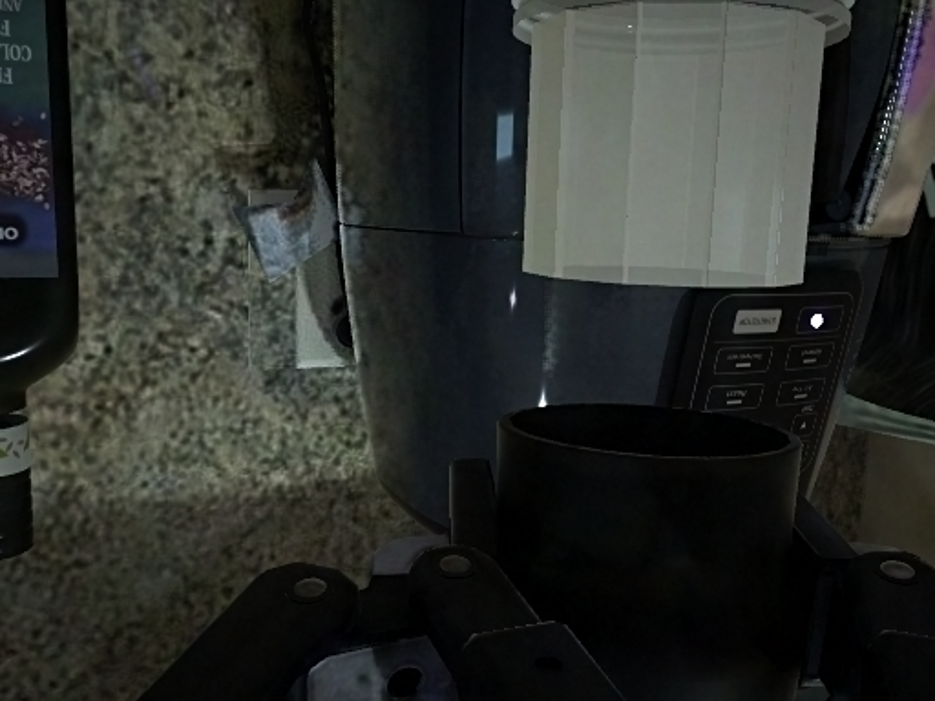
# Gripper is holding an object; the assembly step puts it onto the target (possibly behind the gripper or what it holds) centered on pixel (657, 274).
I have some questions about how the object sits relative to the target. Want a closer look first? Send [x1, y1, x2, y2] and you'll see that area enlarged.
[355, 100, 935, 680]
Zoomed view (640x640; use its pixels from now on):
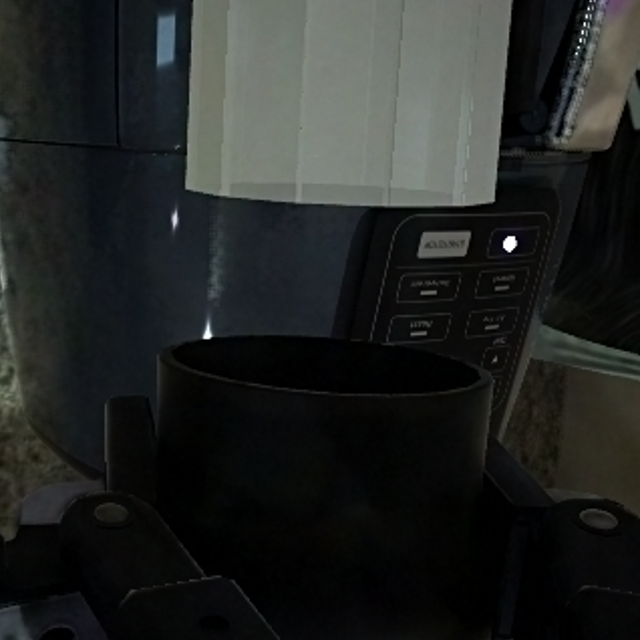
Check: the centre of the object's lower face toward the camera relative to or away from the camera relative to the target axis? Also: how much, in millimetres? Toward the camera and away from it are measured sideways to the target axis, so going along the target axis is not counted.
Hard to tell from this view: somewhere between 6.0 mm toward and 11.0 mm away. I'd look again from closer, or from another side.
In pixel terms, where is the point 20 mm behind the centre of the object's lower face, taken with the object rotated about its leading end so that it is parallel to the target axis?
(313, 493)
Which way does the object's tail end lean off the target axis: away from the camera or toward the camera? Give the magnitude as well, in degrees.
3° toward
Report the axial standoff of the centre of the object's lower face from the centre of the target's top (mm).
23.8
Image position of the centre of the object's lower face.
(321, 359)
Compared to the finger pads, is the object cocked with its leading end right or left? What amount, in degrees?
0°
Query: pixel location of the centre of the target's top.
(333, 192)
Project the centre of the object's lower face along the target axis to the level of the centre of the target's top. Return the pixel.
(332, 192)
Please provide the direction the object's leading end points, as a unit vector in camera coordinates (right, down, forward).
[0.03, -0.99, -0.11]
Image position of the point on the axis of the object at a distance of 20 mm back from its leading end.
(314, 495)
